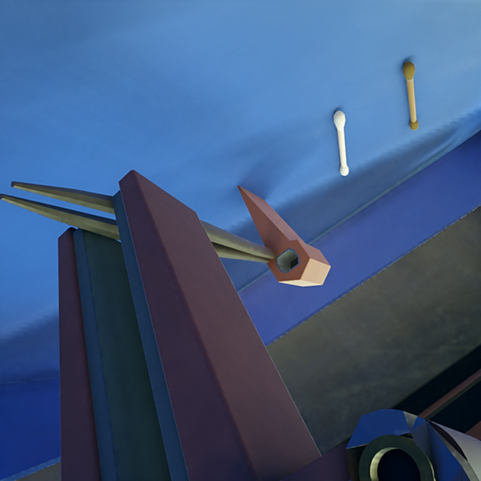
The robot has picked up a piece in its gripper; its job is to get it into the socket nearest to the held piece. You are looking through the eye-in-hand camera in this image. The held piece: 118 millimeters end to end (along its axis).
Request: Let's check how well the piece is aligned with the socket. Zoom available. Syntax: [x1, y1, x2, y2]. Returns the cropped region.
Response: [230, 210, 330, 310]
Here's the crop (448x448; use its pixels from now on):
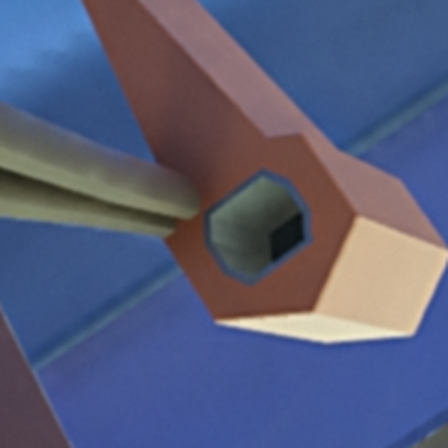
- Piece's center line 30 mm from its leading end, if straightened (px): [27, 159]
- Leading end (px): [168, 203]
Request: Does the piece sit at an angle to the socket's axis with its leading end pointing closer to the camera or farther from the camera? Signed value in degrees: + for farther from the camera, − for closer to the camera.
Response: 1
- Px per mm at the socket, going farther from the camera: 10.5
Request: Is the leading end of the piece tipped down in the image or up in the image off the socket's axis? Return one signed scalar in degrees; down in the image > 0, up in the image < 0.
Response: -1
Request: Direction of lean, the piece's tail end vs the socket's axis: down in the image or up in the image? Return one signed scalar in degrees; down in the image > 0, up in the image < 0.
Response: 1
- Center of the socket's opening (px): [257, 227]
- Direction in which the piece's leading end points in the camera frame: [0.42, 0.12, 0.90]
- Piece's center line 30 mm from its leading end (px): [28, 169]
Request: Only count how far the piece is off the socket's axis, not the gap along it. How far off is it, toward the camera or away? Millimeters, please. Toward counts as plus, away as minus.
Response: -8.2 mm
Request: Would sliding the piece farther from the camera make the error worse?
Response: Yes
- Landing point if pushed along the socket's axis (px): [175, 205]
